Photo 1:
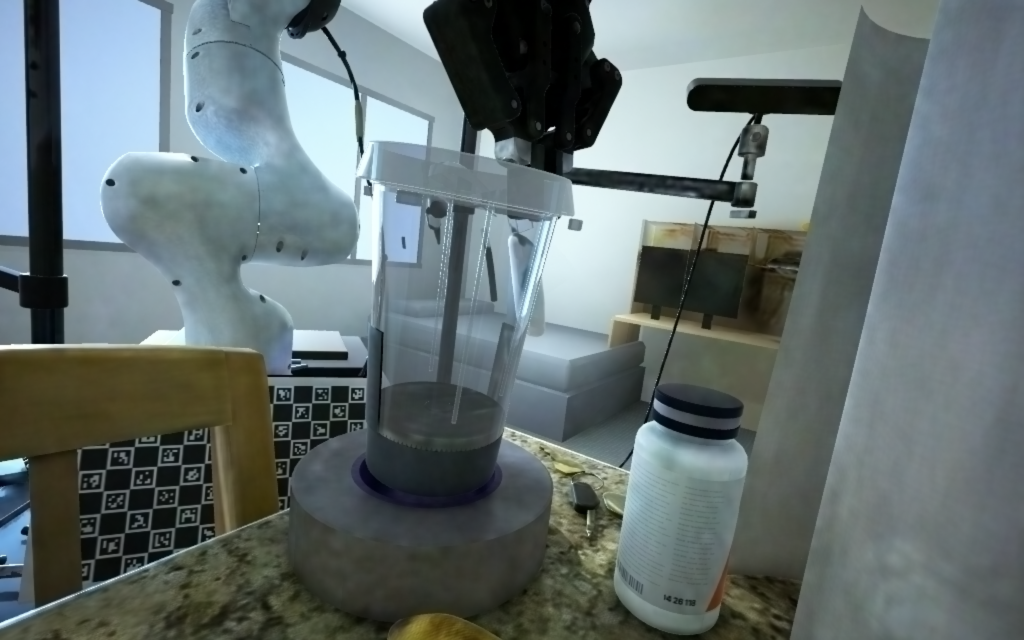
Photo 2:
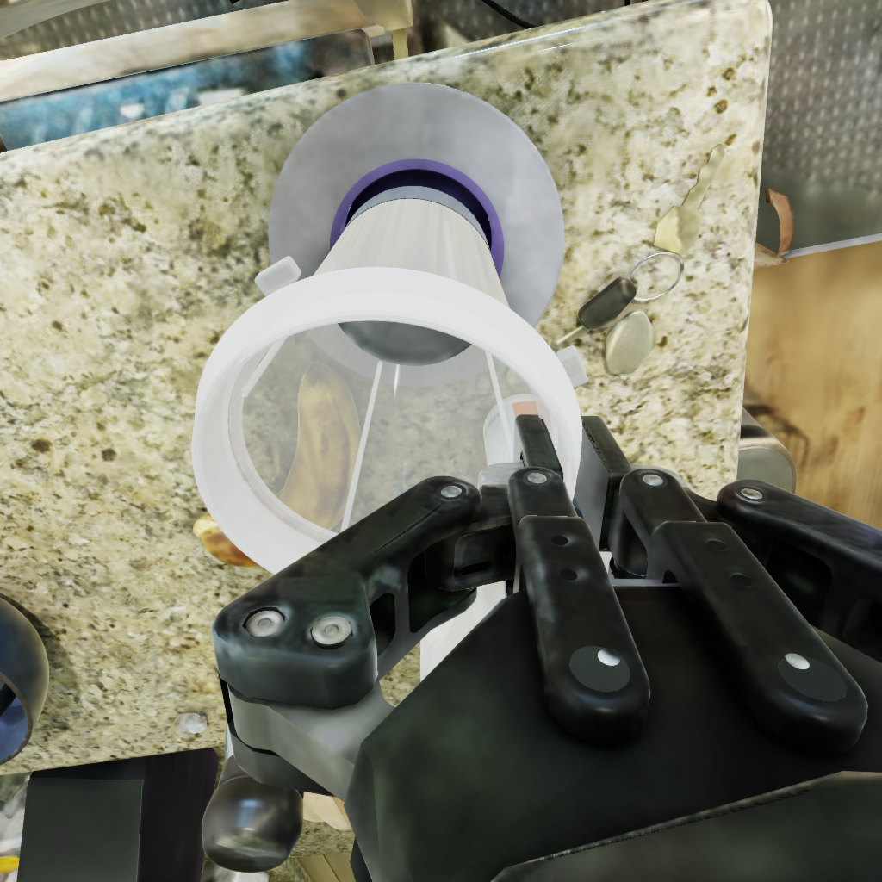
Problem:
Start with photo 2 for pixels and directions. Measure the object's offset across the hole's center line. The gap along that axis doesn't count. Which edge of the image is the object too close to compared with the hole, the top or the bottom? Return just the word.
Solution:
bottom

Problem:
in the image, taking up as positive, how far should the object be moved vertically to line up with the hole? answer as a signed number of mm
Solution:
+2.9 mm

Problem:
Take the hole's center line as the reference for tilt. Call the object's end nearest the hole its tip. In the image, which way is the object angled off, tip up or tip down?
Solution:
Tip up

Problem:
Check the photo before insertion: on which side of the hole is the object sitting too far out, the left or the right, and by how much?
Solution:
The left, 1.0 mm

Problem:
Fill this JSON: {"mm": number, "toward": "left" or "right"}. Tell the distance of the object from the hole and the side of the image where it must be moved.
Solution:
{"mm": 1.0, "toward": "right"}

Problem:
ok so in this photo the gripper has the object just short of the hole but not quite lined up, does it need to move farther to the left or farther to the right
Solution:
farther to the right
